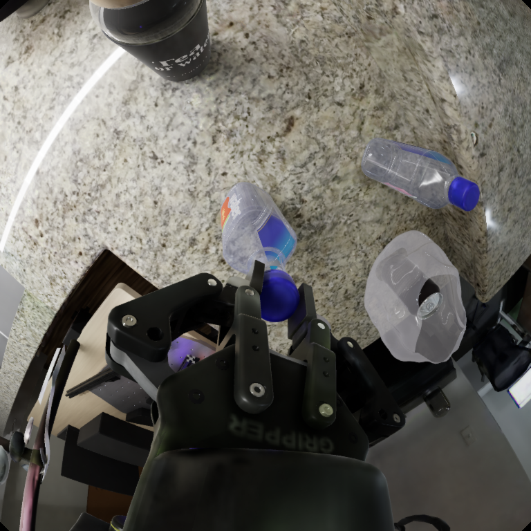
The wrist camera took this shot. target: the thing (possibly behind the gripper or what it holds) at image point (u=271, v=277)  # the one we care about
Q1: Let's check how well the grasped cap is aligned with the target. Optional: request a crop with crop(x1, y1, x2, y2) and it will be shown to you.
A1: crop(220, 230, 320, 330)
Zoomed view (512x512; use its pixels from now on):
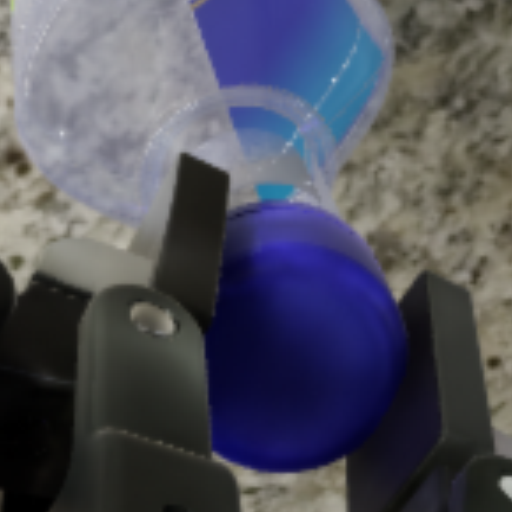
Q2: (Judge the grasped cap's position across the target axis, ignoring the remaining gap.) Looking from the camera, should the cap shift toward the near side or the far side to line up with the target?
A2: Far side
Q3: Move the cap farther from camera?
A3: Yes
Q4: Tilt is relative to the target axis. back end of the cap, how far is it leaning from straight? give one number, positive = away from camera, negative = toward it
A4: -19°
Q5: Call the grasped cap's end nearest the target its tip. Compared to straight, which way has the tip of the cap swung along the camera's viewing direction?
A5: Away from the camera
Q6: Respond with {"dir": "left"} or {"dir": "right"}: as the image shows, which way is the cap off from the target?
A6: {"dir": "left"}
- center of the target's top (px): (261, 245)
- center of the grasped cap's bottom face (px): (273, 309)
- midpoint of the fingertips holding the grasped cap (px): (294, 279)
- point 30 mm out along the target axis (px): (304, 374)
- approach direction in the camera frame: [-0.17, -0.52, 0.84]
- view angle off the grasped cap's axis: 20°
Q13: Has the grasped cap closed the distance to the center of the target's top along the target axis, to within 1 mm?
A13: no
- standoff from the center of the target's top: 19.9 mm
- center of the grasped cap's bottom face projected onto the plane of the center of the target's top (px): (247, 228)
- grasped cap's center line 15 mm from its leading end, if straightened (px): (297, 381)
